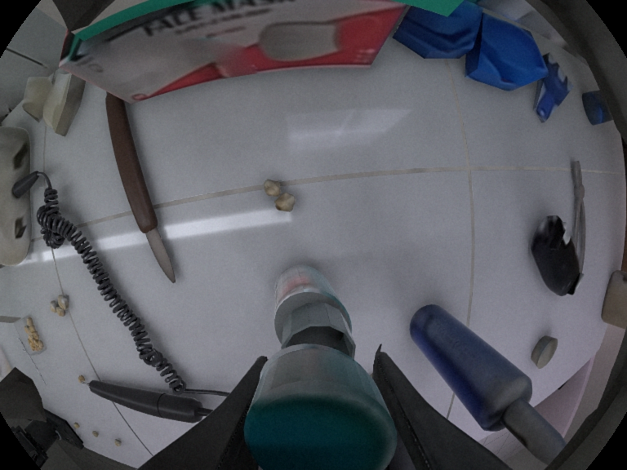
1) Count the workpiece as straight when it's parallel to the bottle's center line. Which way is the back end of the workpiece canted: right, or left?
It's canted left.
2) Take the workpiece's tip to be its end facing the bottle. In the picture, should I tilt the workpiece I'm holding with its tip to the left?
Yes
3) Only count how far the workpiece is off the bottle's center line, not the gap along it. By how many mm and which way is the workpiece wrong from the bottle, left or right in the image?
2 mm left
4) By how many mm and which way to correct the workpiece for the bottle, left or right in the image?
2 mm right
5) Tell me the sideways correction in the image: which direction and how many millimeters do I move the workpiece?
Right, 2 mm
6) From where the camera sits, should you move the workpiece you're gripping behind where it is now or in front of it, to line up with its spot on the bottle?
Behind
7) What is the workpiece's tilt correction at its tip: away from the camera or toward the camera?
The tip needs 12° toward the camera.
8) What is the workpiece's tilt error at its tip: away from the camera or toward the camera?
The tip is off by 12° away from the camera.
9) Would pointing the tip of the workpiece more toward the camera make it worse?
No
